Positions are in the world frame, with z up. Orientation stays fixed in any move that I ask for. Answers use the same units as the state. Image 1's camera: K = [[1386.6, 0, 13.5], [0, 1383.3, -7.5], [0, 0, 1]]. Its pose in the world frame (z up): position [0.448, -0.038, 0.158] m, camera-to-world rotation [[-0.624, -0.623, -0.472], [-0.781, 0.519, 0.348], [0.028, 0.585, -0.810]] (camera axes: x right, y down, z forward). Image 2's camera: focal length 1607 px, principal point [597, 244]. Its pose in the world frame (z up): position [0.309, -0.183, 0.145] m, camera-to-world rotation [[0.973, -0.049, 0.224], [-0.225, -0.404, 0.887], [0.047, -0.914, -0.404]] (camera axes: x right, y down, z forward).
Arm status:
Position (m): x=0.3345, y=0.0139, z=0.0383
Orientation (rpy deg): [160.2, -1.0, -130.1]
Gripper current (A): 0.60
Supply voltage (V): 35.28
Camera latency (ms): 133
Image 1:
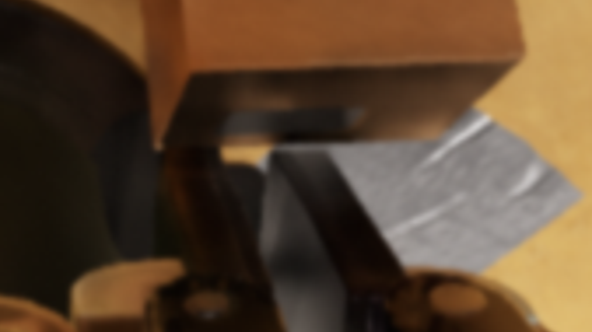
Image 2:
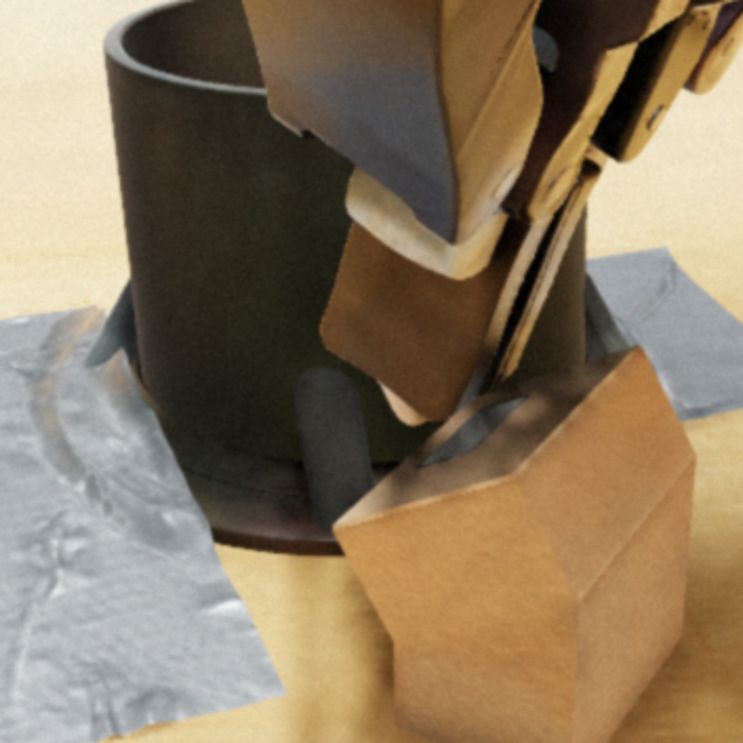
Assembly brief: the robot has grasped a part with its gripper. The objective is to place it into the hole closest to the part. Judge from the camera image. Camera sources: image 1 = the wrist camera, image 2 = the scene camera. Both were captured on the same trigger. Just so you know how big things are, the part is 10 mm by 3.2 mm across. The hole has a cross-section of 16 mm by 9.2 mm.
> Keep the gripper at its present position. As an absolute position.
x=0.3345, y=0.0139, z=0.0383
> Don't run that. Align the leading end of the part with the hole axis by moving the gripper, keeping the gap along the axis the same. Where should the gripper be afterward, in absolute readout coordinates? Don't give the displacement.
x=0.3386, y=0.0036, z=0.0441
